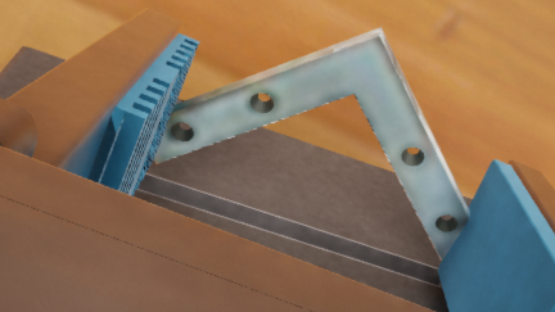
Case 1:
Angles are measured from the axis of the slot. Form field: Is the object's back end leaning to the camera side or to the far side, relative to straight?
The back end leans 5° to the camera side.
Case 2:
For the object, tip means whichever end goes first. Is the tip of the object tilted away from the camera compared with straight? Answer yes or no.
yes
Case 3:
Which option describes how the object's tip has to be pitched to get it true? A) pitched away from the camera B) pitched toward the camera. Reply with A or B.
B
